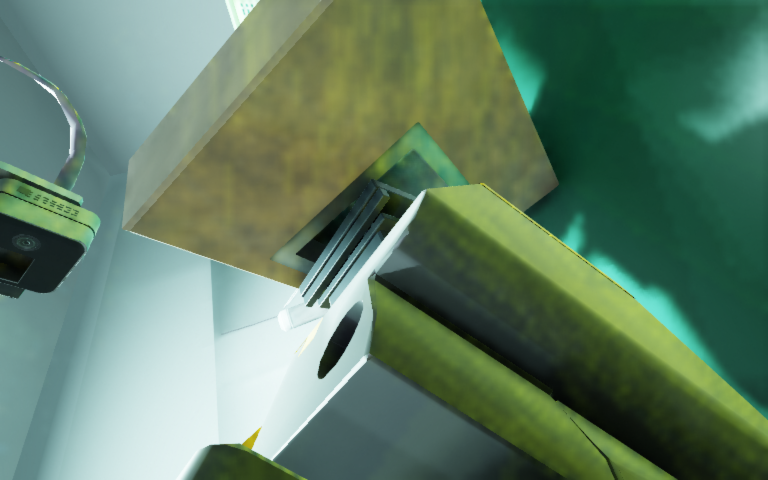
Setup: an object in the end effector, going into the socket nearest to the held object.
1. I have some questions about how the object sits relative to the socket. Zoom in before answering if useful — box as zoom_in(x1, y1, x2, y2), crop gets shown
zoom_in(250, 70, 580, 400)
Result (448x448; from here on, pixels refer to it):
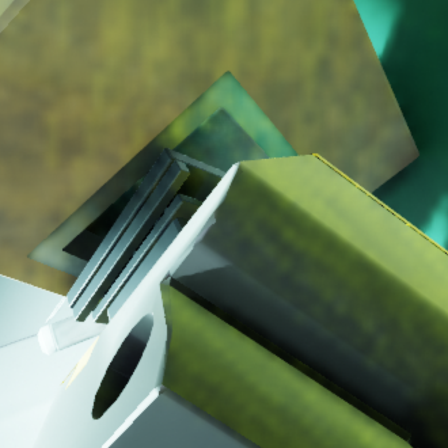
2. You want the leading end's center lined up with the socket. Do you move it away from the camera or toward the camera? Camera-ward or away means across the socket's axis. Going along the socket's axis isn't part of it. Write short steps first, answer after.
Leading end at (192, 249), socket at (199, 224)
Gap along the axis ≈ 4.1 mm
Pushed straight in, it lands at (185, 237)
Its miss has a component of 4.7 px away from the camera
Scale that way ≈ 2.51 px/mm
Offset = 4.7 / 2.51 = 1.9 mm
Answer: Toward
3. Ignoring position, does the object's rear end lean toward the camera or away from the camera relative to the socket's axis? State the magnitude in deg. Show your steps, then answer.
If it were straight, the object would be seen about 55° from end-on
It's seen about 50° from end-on
Its rear end leans 55 - 50 = 5° toward the camera, so its leading end points away from the camera
Answer: Toward, 5 degrees
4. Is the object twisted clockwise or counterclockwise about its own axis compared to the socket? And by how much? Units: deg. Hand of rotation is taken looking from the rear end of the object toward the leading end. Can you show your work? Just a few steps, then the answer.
Across its leading end, its midline runs from (145, 308) to (246, 179)
Matched to the socket, that would run from (128, 303) to (262, 190)
So it's rolled about 16° counterclockwise
Answer: Counterclockwise, 16 degrees
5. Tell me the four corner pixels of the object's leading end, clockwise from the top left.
(164, 145), (310, 206), (210, 319), (65, 295)
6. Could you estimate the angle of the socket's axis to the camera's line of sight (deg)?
53 degrees
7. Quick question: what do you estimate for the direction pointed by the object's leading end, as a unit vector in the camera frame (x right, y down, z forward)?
[-0.33, -0.65, 0.68]
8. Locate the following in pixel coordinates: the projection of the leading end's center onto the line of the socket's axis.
(205, 236)
